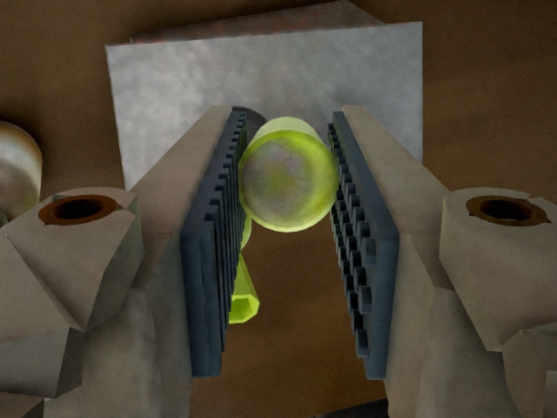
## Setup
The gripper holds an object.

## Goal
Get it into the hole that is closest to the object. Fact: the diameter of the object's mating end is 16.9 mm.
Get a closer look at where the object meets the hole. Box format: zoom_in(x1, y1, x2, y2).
zoom_in(110, 0, 430, 320)
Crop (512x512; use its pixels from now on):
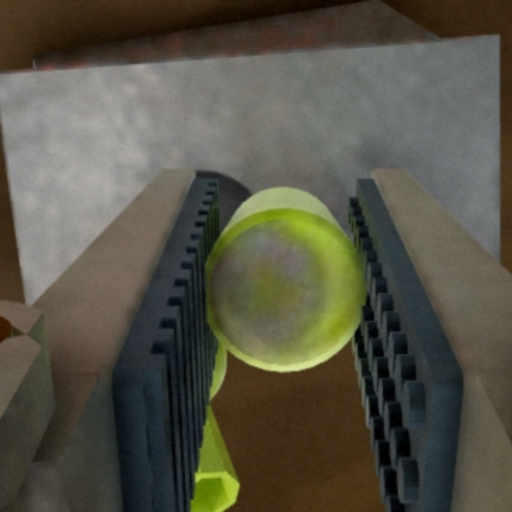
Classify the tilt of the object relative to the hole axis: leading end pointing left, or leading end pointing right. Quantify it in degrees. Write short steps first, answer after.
Leading end at [282, 244]
30 mm back along its center line: [283, 281]
If it were straight, that would be at [285, 279]
The difference has a component of 1.4 px left
At about 9.05 px/mm, that's 1.4 / 9.05 = 0.2 mm
Its back end leans asin(0.2 / 30) = 0° that way
Final answer: 0 degrees
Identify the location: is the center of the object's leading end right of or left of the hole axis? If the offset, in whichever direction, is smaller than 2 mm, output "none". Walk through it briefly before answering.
Leading end at [282, 244], hole at [202, 236]
Gap along the axis ≈ 12.0 mm
Pushed straight in, it lands at [281, 234]
Its miss has a component of 79.2 px right
Scale that way ≈ 6.19 px/mm
Offset = 79.2 / 6.19 = 12.8 mm
Final answer: right
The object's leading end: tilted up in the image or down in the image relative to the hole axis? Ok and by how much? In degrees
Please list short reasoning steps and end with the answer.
Leading end at [282, 244]
30 mm back along its center line: [283, 281]
If it were straight, that would be at [285, 279]
The difference has a component of 2.6 px down in the image
At about 8.96 px/mm, that's 2.6 / 8.96 = 0.3 mm
Its back end leans asin(0.3 / 30) = 1° that way, so its leading end points up in the image
Final answer: 1 degree up
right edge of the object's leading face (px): [339, 244]
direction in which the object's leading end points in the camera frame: [0.01, -0.25, 0.97]
